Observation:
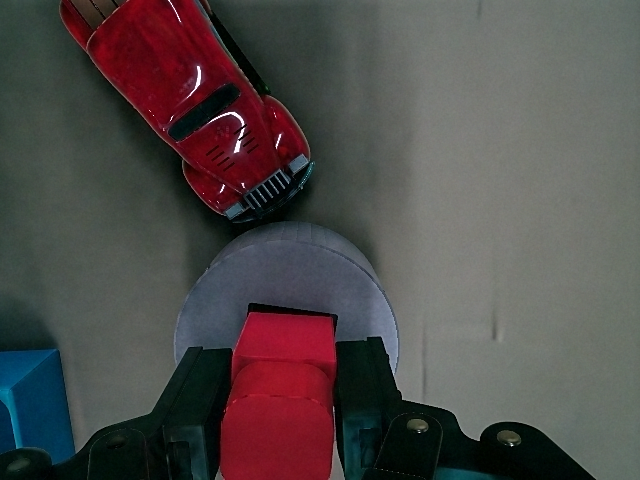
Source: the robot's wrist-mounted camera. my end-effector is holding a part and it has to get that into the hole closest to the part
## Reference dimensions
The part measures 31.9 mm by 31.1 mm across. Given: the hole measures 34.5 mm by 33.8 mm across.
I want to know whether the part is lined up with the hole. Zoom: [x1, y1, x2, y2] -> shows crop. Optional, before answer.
[200, 210, 470, 480]
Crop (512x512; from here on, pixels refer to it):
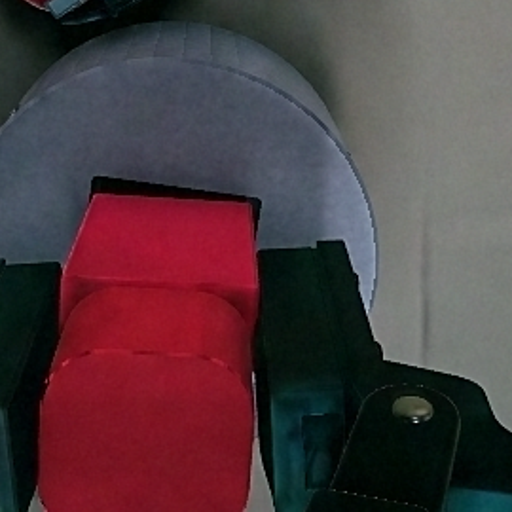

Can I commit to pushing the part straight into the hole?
Not yet. Turn the part 4.9° clockwise, as seen from its tail end. Then slide it straight in.

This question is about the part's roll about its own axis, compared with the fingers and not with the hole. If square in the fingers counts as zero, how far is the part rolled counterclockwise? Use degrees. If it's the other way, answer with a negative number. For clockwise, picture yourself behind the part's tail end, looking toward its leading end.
-7.0
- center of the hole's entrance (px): (165, 267)
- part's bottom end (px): (168, 274)
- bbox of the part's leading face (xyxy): [86, 192, 252, 352]
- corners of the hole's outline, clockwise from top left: (92, 175), (262, 198), (235, 356), (71, 334)
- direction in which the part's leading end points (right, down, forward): [-0.01, -0.18, 0.98]
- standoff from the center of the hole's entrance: 2.4 mm
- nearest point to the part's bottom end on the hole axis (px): (165, 272)
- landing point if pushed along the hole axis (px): (168, 268)
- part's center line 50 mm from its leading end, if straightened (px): (154, 422)
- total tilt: 1.5°
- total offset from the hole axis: 0.6 mm
